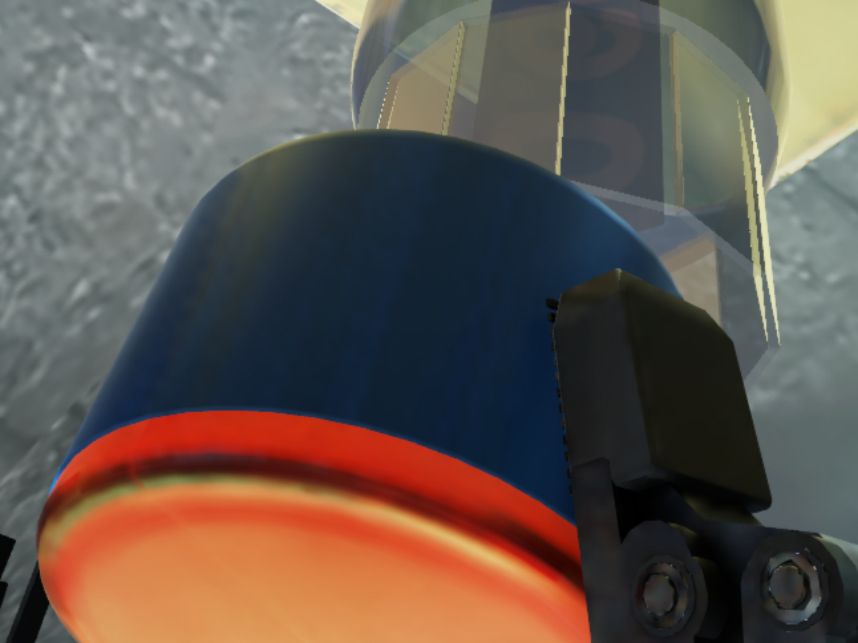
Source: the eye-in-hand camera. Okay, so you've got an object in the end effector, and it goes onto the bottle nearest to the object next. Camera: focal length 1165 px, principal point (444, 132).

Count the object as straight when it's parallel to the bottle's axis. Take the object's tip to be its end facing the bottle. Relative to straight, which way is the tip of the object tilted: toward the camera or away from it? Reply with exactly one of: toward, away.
away

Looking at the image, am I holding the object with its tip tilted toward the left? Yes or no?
No

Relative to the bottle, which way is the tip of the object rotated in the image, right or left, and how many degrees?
Right, 5.9 degrees

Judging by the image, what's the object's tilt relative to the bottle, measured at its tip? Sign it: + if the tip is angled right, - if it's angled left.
5.9°

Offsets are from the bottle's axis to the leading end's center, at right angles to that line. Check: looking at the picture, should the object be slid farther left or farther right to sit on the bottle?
Farther right

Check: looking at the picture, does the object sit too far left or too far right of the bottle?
Too far left

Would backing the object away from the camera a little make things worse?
No

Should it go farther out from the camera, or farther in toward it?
Farther out from the camera, 6.9 mm.
